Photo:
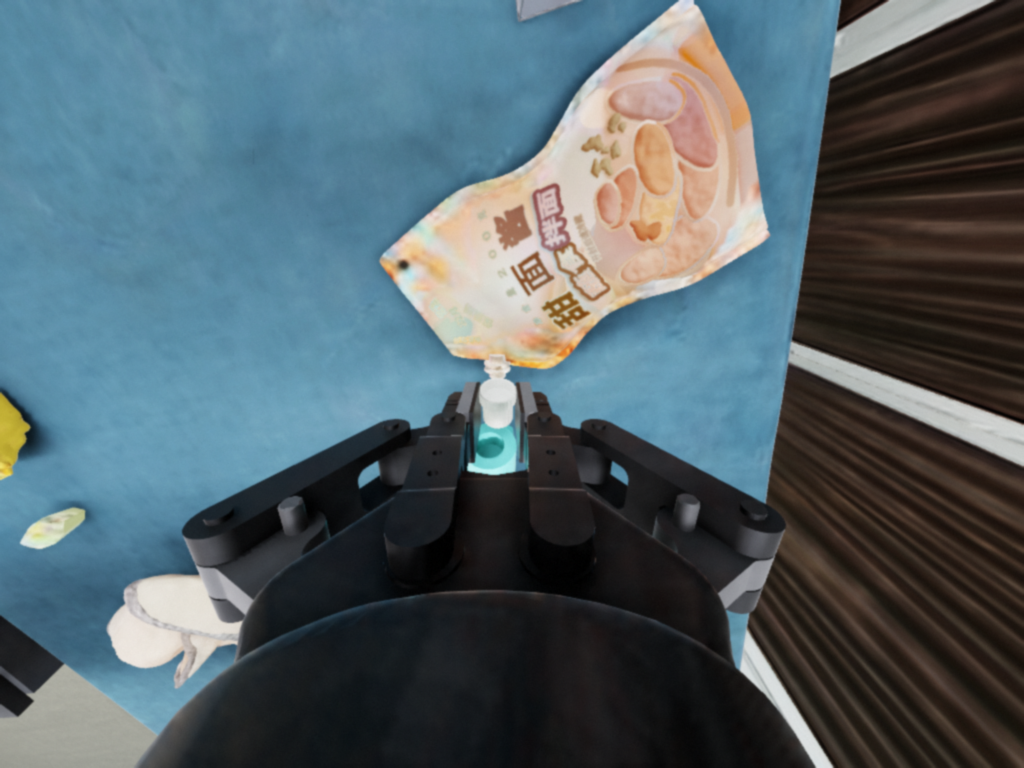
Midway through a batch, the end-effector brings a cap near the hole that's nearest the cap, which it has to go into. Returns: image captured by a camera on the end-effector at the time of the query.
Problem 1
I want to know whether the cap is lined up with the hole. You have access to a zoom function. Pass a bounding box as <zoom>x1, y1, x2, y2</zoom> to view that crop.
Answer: <zoom>440, 370, 560, 490</zoom>
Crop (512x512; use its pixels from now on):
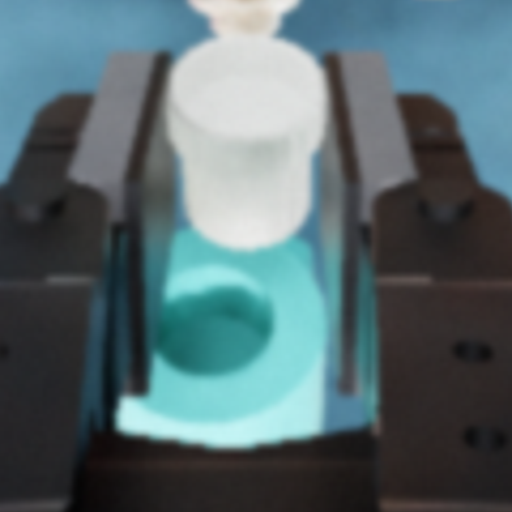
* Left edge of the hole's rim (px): x=145, y=323
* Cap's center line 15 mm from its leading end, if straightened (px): x=246, y=120
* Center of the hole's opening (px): x=210, y=320
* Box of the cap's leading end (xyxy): [184, 158, 310, 251]

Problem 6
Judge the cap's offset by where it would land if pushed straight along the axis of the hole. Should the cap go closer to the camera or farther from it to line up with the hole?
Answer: Closer

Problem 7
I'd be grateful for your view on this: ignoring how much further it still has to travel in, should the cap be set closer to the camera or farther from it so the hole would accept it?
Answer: closer
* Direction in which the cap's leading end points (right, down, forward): [-0.02, 0.74, 0.67]
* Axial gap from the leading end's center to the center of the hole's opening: 11 mm
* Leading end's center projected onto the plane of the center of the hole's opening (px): x=248, y=259

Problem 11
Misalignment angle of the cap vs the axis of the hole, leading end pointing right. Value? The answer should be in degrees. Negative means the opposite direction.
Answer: 0
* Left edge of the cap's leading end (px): x=184, y=205
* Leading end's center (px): x=247, y=203

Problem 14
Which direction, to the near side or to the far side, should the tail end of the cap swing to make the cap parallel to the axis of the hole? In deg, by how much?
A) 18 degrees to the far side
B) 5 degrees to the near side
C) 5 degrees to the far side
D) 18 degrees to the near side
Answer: B
